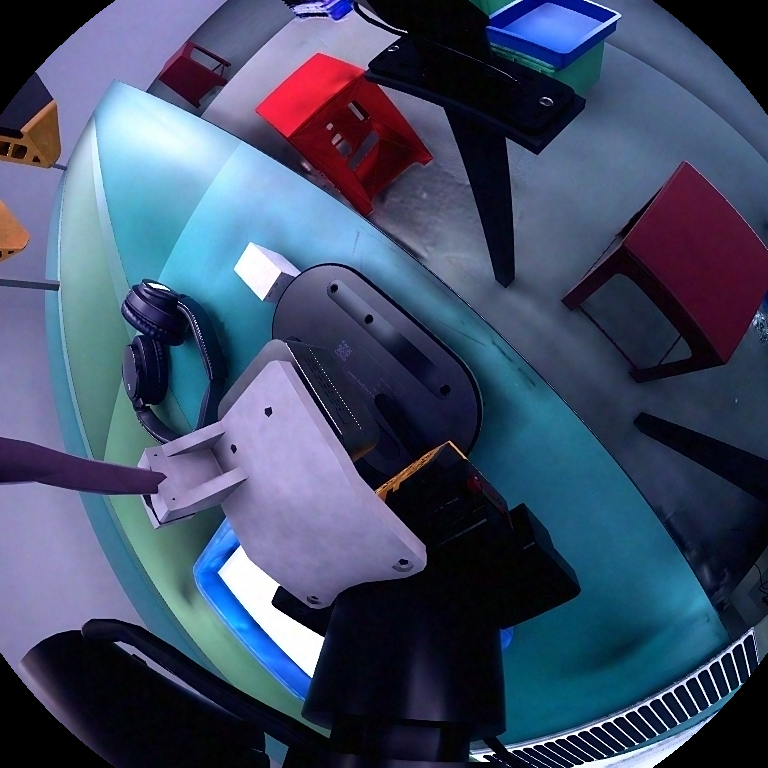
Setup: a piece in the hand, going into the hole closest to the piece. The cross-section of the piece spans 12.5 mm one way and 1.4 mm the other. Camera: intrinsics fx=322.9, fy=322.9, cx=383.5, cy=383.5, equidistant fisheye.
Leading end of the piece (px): (376, 395)
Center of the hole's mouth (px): (272, 290)
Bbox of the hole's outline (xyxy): [267, 283, 278, 297]
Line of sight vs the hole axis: 49°
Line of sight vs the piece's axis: 78°
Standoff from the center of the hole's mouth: 0.1159 m
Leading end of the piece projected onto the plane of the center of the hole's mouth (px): (273, 289)
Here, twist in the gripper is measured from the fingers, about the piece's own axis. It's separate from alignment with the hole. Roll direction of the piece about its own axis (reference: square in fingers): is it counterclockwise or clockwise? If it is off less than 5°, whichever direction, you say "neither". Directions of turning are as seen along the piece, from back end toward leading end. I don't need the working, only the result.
Counterclockwise
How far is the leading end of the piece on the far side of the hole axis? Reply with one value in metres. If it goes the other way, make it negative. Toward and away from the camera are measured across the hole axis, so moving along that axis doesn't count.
-0.0002
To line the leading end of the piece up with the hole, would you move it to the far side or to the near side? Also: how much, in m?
0.0002 m to the far side
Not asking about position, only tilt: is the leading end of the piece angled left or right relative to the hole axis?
Right
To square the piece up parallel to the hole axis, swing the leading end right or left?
Left
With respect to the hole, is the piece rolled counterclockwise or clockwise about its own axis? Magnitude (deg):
28° counterclockwise
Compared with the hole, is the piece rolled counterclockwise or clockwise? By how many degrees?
28° counterclockwise
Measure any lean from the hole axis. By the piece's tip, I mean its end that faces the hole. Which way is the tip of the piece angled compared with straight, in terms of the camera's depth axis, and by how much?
Toward the camera, 3°
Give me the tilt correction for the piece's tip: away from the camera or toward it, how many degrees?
Away from the camera, 3°
